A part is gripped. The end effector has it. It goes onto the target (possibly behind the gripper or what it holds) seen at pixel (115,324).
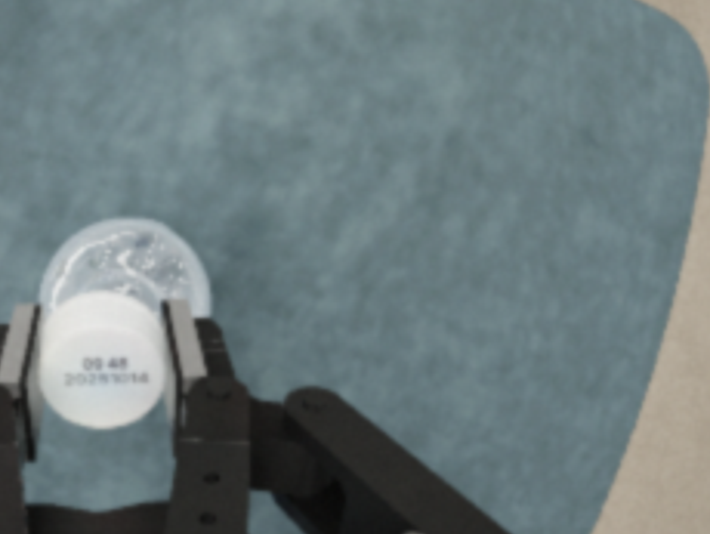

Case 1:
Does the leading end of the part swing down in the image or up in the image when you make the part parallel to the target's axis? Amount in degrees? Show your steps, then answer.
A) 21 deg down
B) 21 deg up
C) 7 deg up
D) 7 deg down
Leading end at (102, 346)
10 mm back along its center line: (102, 368)
If it were straight, that would be at (98, 354)
The difference has a component of 15.2 px down in the image
At about 4.22 px/mm, that's 15.2 / 4.22 = 3.6 mm
Its rear end leans asin(3.6 / 10) = 21° that way, so its leading end points up in the image
=> A
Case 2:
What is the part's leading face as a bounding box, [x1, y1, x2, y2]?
[39, 291, 164, 396]
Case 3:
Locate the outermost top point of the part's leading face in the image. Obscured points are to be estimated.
(102, 290)
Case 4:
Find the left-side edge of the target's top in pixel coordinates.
(72, 323)
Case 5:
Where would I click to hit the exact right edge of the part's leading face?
(165, 344)
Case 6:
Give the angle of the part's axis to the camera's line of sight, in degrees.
32 deg
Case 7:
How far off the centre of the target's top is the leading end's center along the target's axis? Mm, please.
Hard to tell when looking along the axis: about 29 to 50 mm. A look from the side would help.
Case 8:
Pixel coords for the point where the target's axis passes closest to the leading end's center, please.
(104, 345)
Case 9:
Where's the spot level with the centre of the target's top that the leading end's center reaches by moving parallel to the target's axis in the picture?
(113, 324)
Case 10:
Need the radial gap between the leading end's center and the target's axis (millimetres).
0.6 mm
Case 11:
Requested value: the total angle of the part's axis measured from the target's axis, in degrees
22 deg
